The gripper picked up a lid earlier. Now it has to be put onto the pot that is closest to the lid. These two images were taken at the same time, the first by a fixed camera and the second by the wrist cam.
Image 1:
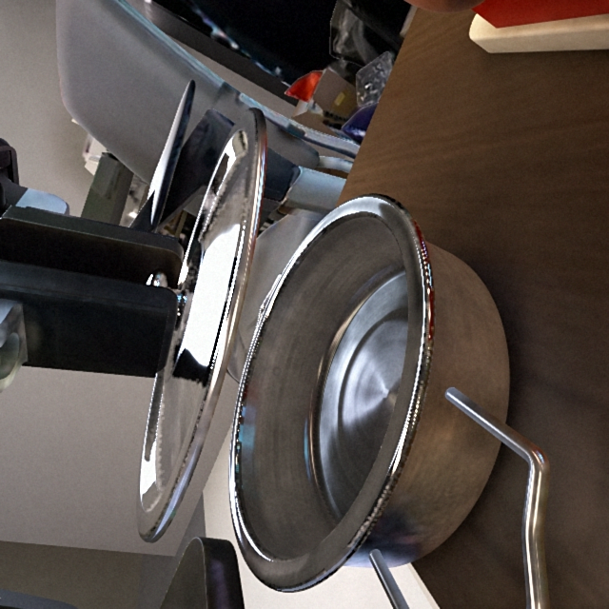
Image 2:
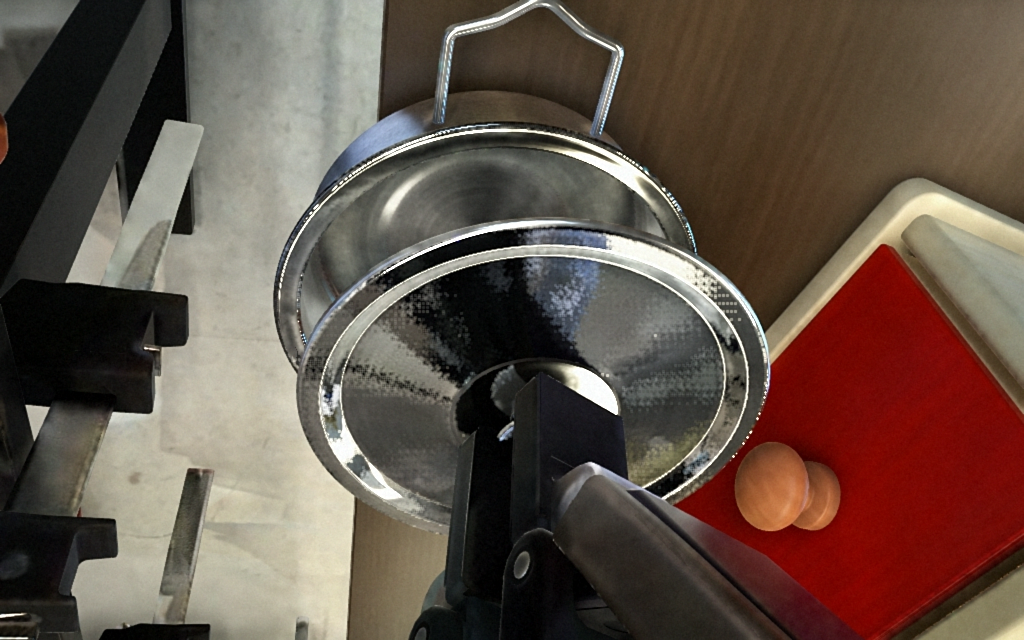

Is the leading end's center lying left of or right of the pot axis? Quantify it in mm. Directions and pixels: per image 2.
6 mm right
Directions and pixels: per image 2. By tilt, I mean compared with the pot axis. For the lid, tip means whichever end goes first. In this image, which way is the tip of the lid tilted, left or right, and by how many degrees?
Right, 5 degrees
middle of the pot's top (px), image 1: [297, 367]
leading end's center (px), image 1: [197, 314]
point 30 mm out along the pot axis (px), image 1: [188, 335]
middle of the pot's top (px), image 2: [491, 315]
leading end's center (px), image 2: [533, 404]
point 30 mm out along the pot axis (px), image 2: [507, 410]
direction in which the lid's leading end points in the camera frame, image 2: [-0.05, -0.67, 0.74]
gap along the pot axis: 30 mm
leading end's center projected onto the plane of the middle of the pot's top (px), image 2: [515, 312]
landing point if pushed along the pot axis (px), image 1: [303, 347]
